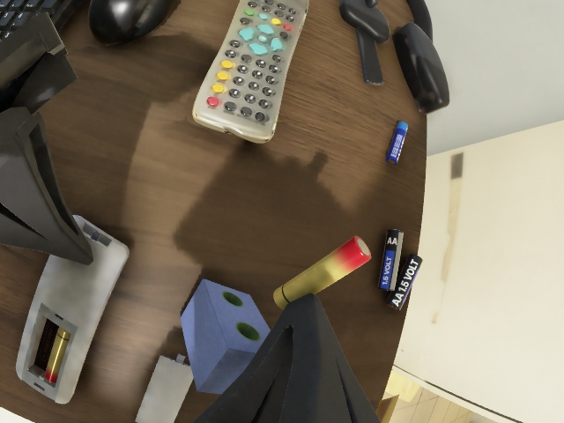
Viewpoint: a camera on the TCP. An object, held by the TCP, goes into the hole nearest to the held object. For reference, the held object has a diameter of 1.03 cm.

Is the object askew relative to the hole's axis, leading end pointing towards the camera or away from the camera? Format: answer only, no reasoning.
away
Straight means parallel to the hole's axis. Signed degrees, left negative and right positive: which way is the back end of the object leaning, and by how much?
+18°
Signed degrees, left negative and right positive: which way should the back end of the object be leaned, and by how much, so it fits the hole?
-18°
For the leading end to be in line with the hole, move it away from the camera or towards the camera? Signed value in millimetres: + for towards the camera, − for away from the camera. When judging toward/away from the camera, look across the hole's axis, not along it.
-0.5
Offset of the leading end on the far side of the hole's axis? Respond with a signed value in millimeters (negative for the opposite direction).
-0.5
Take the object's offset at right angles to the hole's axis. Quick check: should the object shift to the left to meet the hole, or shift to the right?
It should shift to the left.
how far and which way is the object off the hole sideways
3.8 mm right
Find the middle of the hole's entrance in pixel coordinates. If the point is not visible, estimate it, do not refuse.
(248, 331)
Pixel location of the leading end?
(280, 300)
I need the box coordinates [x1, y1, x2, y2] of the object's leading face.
[271, 290, 289, 311]
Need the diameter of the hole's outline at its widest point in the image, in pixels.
25
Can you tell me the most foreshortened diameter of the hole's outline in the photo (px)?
12
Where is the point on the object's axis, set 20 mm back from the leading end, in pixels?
(314, 279)
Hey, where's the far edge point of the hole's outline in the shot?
(251, 326)
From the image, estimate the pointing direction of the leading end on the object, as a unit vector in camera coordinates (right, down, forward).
[-0.68, 0.59, 0.45]
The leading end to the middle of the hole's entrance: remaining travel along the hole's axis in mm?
22.0 mm
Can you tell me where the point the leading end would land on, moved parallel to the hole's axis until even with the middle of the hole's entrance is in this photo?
(254, 336)
